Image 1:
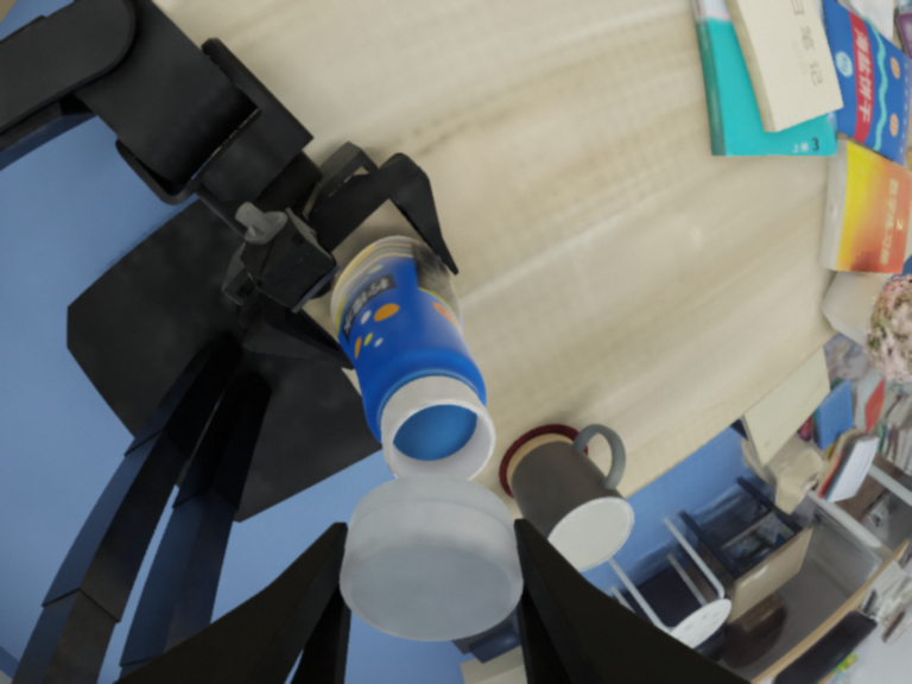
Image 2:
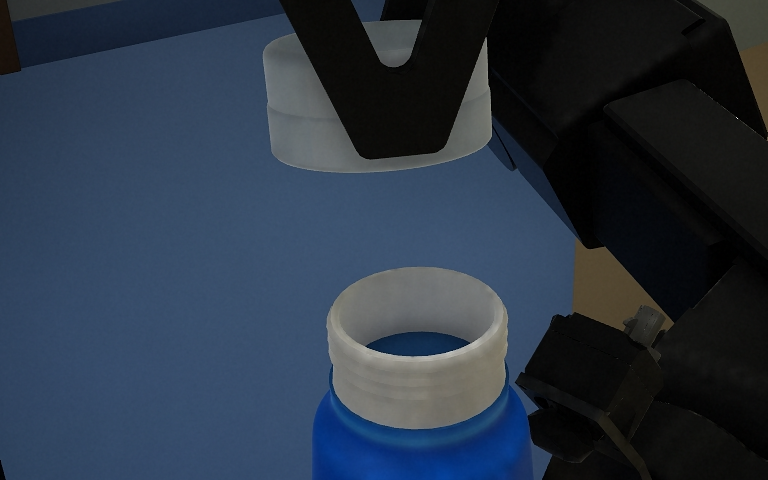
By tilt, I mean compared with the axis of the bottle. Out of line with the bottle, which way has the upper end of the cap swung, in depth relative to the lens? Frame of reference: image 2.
Away from the lens
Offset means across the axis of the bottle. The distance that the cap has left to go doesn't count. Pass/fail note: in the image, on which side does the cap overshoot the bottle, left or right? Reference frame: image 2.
Left
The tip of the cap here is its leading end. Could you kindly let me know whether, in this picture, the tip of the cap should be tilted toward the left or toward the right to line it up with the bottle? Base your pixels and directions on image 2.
The tip should be tilted toward the left.
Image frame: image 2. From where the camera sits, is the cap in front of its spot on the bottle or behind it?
behind
